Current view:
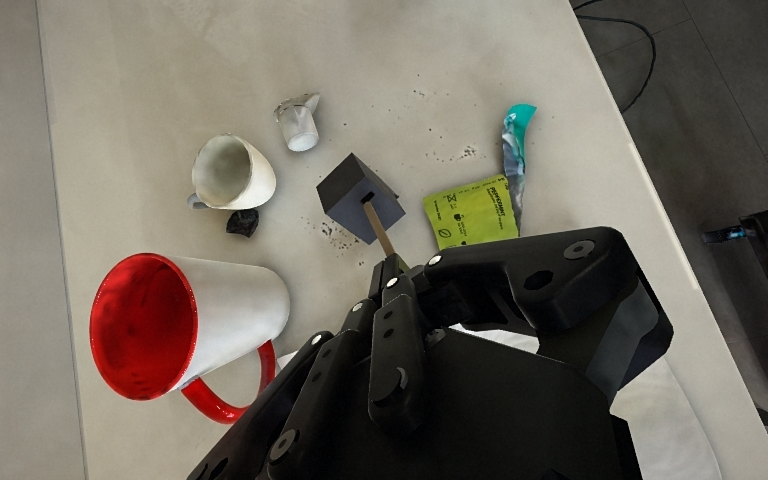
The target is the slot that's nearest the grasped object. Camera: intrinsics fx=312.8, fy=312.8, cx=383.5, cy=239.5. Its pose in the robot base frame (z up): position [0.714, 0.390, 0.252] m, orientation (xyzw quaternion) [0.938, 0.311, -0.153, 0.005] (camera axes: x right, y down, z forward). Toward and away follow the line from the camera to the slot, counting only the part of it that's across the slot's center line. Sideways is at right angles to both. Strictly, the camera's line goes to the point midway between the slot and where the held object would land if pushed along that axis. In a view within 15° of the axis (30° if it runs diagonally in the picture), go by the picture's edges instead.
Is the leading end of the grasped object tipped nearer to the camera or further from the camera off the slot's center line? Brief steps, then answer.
If it were straight, the grasped object would be seen about 37° from end-on
It's seen about 48° from end-on
Its back end leans 48 - 37 = 11° further from the camera, so its leading end points nearer to the camera
=> nearer
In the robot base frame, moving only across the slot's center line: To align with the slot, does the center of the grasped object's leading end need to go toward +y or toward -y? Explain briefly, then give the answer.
Move to the right ≈ 2.5 mm, along [0.41, 0.89, -0.21]
Move further from the camera ≈ -2.0 mm, along [0.42, -0.38, -0.82]
y: 2.5 × 0.89 + -2.0 × -0.38 = 3.0 mm
=> +y
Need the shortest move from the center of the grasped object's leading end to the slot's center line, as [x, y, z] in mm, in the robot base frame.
[0.2, 3.0, 1.1]
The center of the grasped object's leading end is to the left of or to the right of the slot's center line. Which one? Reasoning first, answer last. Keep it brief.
Leading end at (365, 203), slot at (367, 198)
Gap along the axis ≈ 1.2 mm
Pushed straight in, it lands at (365, 202)
Its miss has a component of 4.0 px to the left
Scale that way ≈ 1.6 px/mm
Offset = 4.0 / 1.6 = 2.5 mm
=> left
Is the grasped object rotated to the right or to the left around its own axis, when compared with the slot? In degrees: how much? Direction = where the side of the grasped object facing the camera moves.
Unclear from this view: probably between 30° left and 0°. A closer look or another angle would help.
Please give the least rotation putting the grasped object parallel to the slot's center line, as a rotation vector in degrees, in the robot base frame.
[-5, -9, 3]
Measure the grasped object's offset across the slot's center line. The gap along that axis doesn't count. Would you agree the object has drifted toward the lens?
No
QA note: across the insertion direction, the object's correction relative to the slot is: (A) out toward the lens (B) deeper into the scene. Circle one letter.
A
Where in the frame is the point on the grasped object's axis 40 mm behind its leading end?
(389, 251)
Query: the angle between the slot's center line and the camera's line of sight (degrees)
37°
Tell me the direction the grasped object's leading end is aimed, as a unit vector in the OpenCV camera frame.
[-0.36, -0.74, 0.57]
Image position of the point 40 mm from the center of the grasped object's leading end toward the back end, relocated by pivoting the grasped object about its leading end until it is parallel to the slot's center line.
(386, 244)
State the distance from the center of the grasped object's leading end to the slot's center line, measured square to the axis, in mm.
3.2 mm
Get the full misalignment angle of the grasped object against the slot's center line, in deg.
10°
